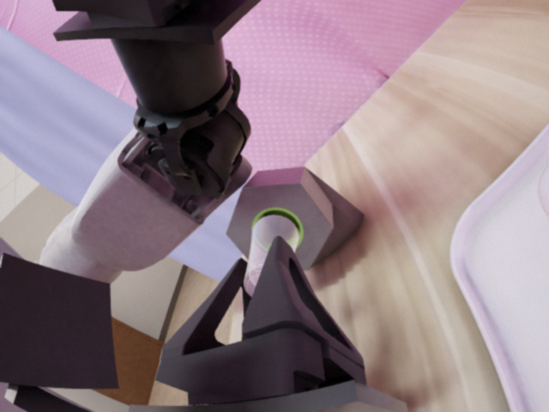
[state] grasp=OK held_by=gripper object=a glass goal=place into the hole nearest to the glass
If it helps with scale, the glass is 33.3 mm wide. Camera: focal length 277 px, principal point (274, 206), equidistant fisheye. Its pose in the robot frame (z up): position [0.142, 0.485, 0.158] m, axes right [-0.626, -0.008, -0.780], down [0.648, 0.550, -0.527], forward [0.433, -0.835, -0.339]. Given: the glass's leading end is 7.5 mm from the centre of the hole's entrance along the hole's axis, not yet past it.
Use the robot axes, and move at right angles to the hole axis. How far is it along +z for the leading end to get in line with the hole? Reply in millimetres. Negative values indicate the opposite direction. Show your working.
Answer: Move right ≈ 0.3 mm, along [-0.39, 0.21, -0.90]
Move farther from the camera ≈ 0.5 mm, along [0.92, 0.15, -0.36]
z: 0.3 × -0.9 + 0.5 × -0.36 = -0.4 mm
=> -0.4
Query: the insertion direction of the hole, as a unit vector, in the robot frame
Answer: [0.06, -0.97, -0.25]
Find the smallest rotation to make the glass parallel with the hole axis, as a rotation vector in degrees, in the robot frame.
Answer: [5, 0, 1]
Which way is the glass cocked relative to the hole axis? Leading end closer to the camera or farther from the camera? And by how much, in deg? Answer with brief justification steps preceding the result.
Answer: If it were straight, the glass would be seen about 29° from end-on
It's seen about 32° from end-on
Its rear end leans 32 - 29 = 3° farther from the camera, so its leading end points closer to the camera
=> closer, 3°
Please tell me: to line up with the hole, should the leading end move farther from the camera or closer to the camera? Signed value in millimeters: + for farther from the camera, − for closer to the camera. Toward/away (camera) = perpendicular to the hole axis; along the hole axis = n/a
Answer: +0.5
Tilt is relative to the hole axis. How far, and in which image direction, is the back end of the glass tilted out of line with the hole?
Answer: 4° to the right
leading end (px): (275, 235)
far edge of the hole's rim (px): (270, 250)
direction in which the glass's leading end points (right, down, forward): [0.11, -0.43, 0.90]
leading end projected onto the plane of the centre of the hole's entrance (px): (277, 231)
